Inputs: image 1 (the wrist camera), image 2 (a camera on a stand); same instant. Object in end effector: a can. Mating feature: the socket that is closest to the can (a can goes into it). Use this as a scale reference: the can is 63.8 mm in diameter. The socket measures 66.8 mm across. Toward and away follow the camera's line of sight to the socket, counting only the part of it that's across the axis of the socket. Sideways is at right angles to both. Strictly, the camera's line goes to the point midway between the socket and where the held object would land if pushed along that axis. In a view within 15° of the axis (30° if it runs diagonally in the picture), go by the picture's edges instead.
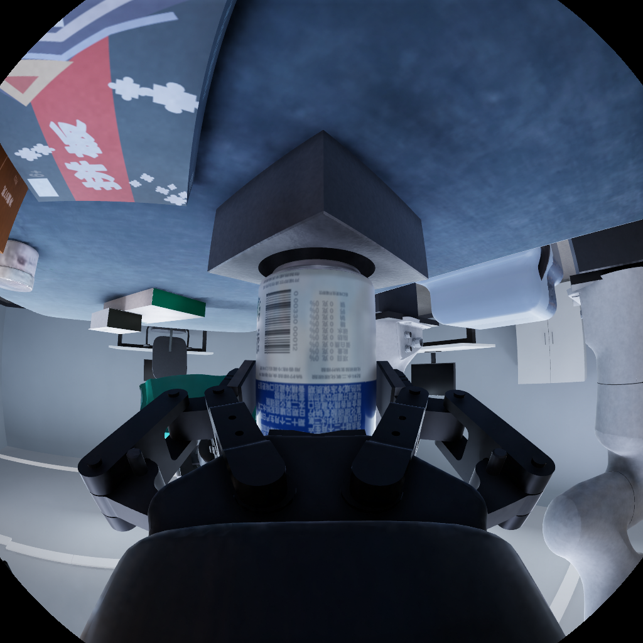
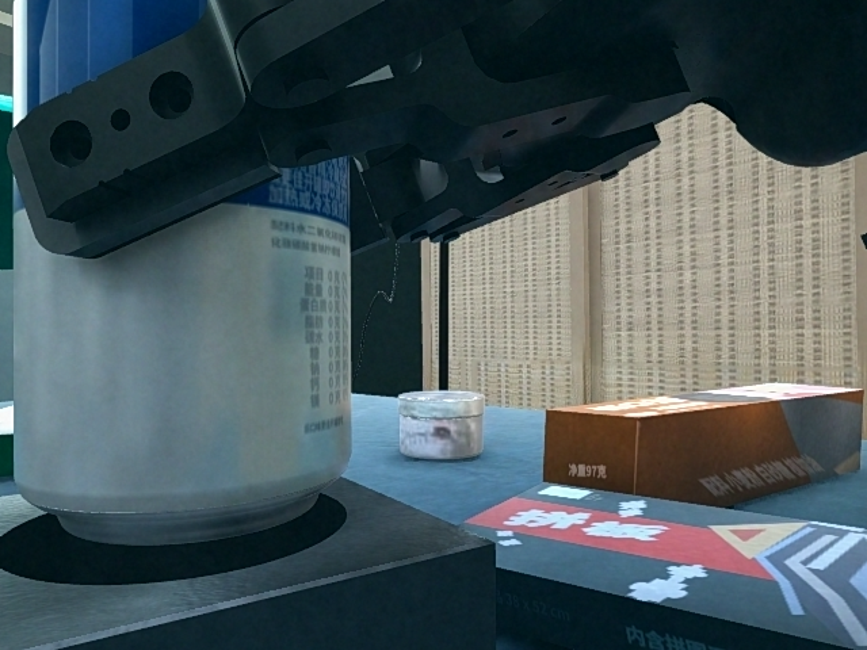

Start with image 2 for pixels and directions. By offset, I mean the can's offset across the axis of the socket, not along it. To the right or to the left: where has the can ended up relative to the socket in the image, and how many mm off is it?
To the right, 2.4 mm

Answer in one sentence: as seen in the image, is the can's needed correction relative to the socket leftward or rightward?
Its needed correction is leftward.

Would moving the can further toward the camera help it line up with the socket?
No

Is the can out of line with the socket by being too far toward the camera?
Yes
